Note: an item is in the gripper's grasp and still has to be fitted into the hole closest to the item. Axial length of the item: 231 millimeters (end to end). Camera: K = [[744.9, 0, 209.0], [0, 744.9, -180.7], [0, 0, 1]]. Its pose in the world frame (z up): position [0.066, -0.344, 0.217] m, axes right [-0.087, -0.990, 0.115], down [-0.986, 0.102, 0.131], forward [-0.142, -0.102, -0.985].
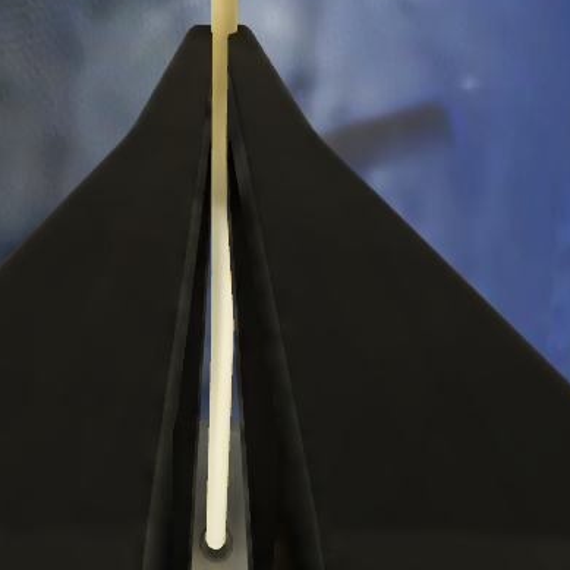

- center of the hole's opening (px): [216, 542]
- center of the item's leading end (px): [215, 537]
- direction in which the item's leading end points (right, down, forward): [0.00, 0.94, 0.34]
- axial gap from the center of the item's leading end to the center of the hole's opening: 2.6 mm
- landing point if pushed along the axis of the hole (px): [215, 544]
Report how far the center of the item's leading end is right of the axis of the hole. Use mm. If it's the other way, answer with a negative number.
-0.1
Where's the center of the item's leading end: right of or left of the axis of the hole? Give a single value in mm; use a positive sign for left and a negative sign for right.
0.1
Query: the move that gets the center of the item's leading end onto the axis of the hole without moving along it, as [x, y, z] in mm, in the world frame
[0.1, -0.2, -0.3]
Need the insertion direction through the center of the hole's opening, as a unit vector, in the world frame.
[-0.97, 0.06, -0.25]
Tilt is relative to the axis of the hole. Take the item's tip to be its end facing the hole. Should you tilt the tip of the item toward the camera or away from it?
away
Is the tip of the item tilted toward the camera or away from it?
toward
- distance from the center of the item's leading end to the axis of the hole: 0.3 mm
